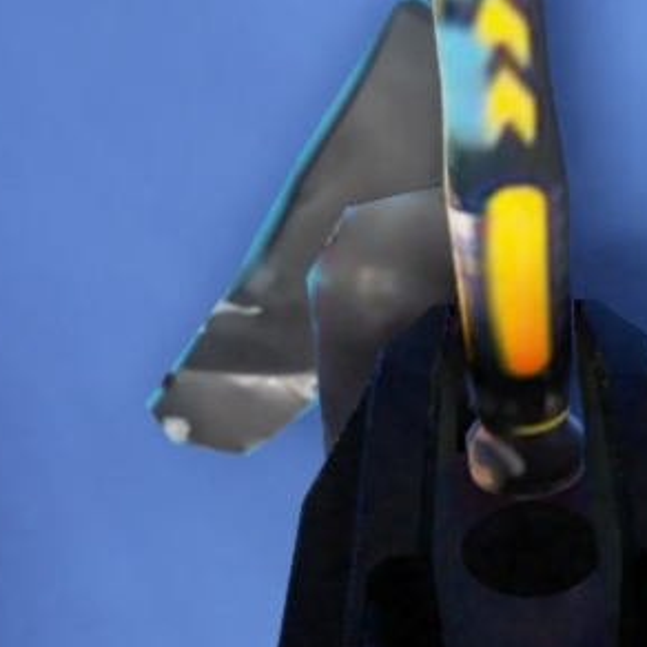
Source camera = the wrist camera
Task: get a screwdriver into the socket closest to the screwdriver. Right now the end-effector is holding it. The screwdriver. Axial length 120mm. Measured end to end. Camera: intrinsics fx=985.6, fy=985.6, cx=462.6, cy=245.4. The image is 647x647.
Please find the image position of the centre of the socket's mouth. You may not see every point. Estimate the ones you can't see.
(531, 547)
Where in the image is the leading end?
(526, 466)
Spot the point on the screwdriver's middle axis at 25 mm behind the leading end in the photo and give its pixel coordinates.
(517, 352)
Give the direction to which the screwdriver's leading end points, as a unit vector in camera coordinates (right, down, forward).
[0.10, 0.81, 0.59]
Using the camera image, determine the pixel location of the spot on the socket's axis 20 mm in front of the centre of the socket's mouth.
(526, 461)
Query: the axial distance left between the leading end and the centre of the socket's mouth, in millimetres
6.8
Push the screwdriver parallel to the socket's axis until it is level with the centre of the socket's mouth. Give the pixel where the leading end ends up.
(528, 493)
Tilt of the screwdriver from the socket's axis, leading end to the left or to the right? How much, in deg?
1 degree right
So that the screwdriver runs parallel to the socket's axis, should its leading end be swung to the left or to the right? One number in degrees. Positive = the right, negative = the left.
-1
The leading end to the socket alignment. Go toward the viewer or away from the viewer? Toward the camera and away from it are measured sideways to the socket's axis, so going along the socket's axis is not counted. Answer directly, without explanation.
Toward
